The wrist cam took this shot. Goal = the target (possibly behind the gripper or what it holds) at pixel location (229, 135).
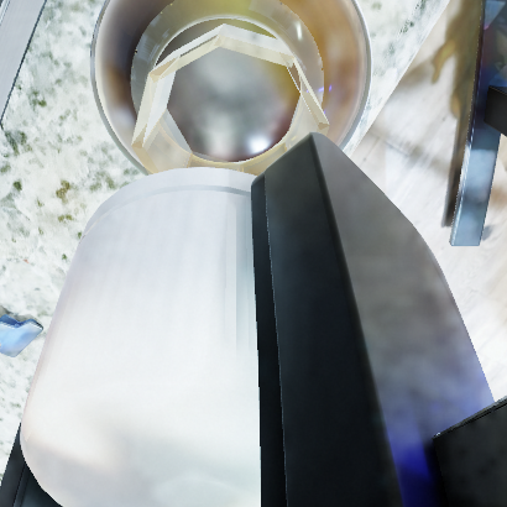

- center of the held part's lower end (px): [210, 288]
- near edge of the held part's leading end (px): [221, 166]
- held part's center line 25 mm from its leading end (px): [188, 492]
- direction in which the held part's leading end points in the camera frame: [0.02, -0.49, 0.87]
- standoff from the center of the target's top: 14.0 mm
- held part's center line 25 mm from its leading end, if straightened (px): [192, 465]
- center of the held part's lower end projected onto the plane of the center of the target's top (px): [216, 233]

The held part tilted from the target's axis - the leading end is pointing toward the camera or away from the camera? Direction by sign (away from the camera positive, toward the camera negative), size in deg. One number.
-9

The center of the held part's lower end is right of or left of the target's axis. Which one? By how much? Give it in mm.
left, 0.5 mm

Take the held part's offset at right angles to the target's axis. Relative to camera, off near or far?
Far
